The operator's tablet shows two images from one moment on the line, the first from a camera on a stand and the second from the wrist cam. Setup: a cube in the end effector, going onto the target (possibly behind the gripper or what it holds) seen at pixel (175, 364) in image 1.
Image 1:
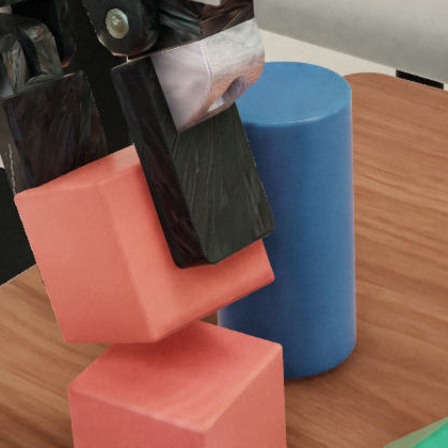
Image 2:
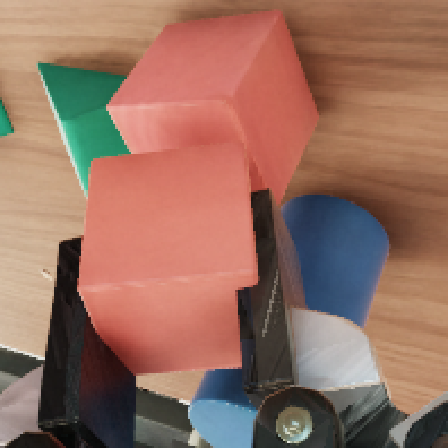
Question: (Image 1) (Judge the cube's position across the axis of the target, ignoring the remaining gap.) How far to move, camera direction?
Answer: 1.9 mm toward the camera.

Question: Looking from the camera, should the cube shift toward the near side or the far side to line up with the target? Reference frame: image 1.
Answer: Near side

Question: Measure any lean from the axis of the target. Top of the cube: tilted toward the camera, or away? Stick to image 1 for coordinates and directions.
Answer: Away

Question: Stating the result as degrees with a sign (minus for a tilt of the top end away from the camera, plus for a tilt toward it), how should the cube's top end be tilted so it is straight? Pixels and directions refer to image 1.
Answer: +21.2°

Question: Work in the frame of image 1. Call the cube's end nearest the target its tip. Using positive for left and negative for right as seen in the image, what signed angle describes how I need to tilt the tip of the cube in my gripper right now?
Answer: 13.8°

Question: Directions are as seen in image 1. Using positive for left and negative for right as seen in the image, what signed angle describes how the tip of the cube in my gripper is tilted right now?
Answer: -13.8°
